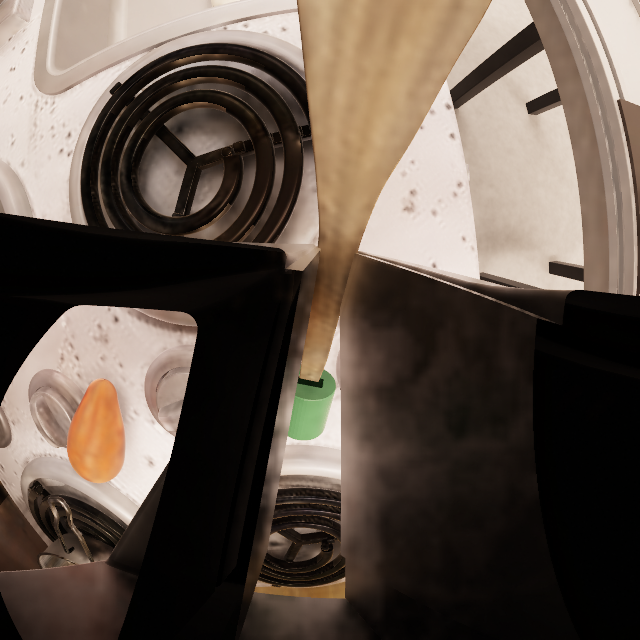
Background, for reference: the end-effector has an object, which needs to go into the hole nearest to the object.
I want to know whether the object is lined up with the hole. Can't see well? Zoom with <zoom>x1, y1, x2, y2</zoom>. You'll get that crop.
<zoom>240, 310, 360, 430</zoom>
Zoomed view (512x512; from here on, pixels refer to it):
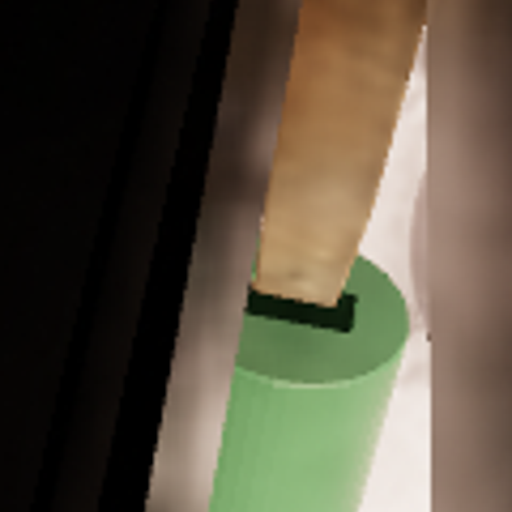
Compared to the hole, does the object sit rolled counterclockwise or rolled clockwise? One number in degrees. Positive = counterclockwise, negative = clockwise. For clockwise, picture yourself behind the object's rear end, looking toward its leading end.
-1.5
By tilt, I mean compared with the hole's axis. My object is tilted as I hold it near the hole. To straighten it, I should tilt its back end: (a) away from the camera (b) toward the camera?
a
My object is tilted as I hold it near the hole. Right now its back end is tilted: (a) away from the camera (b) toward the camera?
b
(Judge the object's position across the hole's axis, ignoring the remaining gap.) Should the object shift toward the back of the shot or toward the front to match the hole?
Toward the back
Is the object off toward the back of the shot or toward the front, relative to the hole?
Toward the front
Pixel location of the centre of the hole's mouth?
(295, 302)
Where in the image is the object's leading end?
(296, 285)
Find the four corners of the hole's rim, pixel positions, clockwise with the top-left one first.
(239, 272), (357, 294), (353, 334), (230, 310)
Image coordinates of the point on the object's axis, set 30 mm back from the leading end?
(336, 93)
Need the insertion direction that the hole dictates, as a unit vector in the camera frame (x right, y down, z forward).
[-0.17, 0.86, 0.49]
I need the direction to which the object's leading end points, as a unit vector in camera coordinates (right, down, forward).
[-0.12, 0.60, 0.79]
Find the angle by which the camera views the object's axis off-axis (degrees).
27.5°
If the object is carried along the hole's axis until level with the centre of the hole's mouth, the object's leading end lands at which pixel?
(289, 320)
